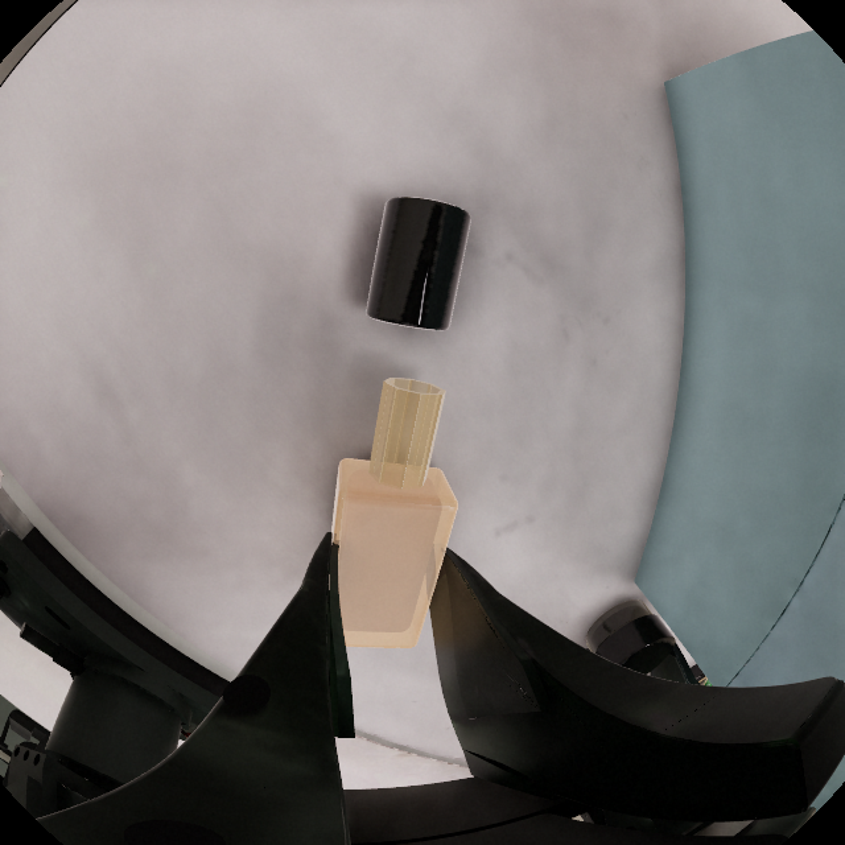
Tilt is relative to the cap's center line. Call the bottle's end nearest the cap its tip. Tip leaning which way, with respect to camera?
Away from the camera.

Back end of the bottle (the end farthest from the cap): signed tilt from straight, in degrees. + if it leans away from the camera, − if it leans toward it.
-3°

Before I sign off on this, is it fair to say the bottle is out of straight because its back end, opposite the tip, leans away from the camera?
No

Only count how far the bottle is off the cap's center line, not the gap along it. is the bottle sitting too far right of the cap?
yes

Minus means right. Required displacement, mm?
5 mm
